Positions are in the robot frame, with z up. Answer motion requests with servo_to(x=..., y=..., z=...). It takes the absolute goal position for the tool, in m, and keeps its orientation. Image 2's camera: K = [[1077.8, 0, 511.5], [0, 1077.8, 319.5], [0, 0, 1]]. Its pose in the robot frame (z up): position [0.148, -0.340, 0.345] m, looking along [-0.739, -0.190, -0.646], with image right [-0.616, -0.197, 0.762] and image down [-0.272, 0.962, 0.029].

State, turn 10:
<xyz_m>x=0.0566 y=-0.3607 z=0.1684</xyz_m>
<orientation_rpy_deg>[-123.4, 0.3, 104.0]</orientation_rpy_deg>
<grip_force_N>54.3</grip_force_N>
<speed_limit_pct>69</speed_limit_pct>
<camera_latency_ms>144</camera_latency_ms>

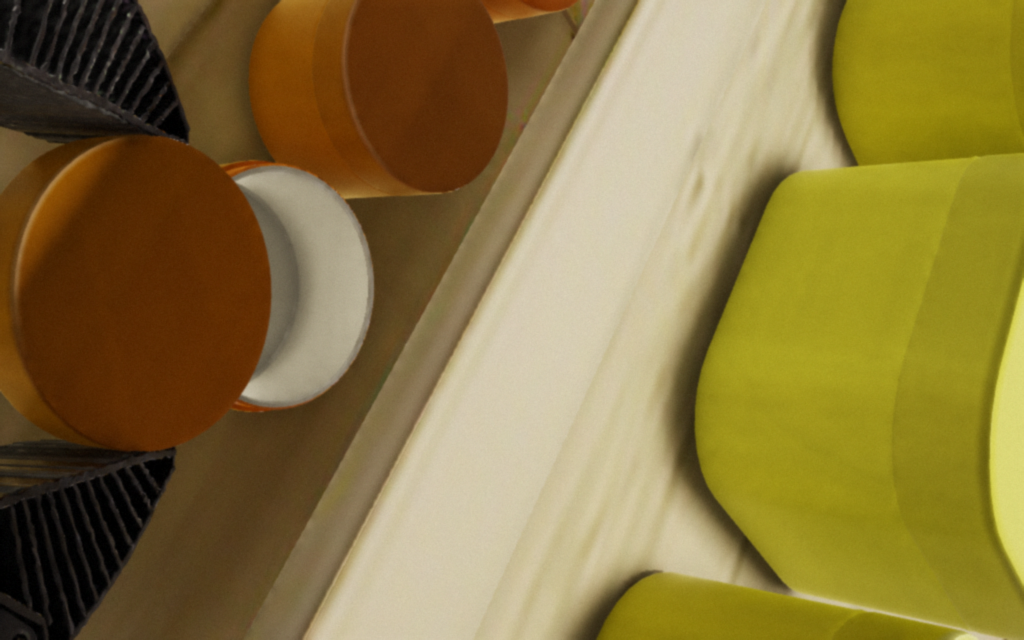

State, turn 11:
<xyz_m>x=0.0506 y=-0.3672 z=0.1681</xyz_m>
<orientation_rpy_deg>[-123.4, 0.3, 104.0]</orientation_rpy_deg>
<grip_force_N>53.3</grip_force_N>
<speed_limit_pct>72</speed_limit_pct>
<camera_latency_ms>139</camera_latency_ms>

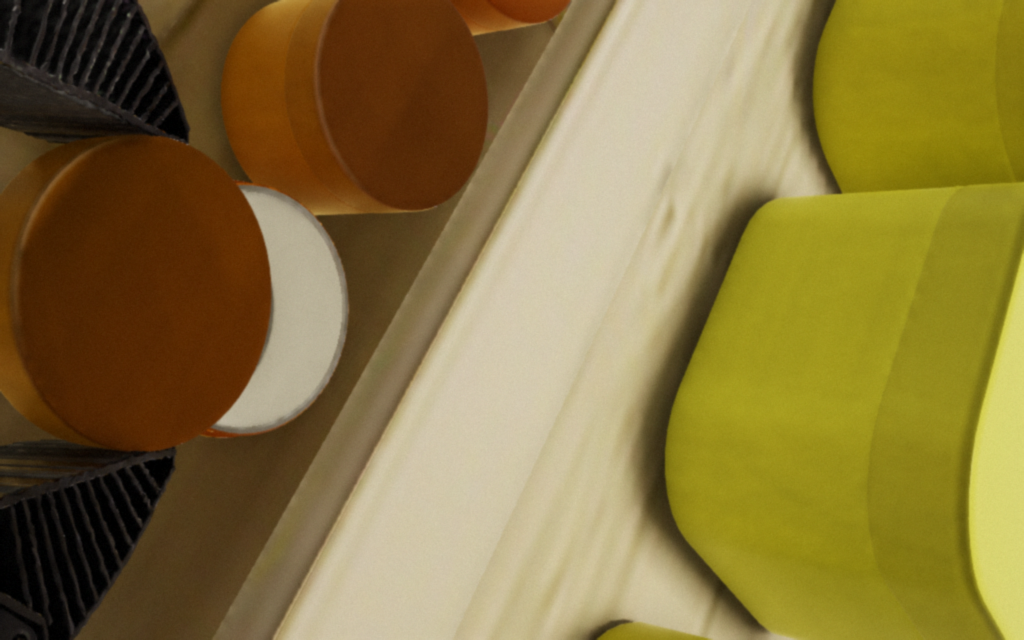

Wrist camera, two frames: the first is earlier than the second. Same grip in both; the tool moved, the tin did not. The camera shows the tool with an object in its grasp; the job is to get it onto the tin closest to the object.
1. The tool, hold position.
servo_to(x=0.0506, y=-0.3672, z=0.1681)
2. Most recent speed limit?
72%
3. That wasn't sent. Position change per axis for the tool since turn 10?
x=-0.0060 y=-0.0065 z=-0.0003
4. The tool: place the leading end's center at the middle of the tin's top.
servo_to(x=0.0176, y=-0.3736, z=0.1609)
